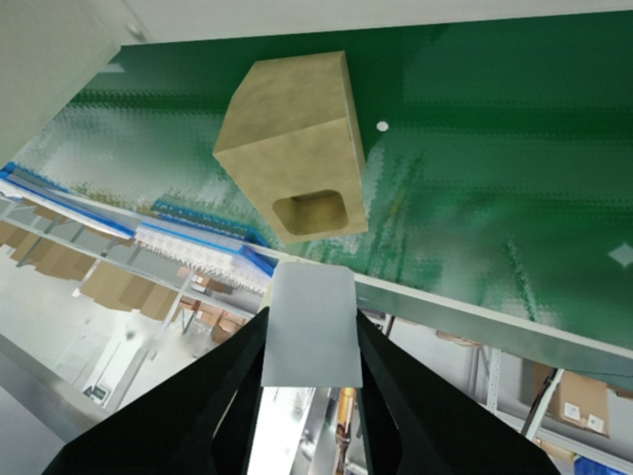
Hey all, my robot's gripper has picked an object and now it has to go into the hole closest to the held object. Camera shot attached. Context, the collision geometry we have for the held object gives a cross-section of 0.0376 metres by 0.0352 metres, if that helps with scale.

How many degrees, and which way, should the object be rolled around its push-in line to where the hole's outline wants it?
25.0° counterclockwise.
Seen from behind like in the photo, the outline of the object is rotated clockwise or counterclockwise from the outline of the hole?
clockwise
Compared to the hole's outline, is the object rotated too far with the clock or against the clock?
with
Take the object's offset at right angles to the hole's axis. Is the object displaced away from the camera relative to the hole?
Yes
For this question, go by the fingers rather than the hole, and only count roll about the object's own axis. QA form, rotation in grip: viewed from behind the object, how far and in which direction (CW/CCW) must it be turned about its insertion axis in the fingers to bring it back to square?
7.8° CCW
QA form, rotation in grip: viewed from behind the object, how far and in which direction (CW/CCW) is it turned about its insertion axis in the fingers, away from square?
7.8° CW
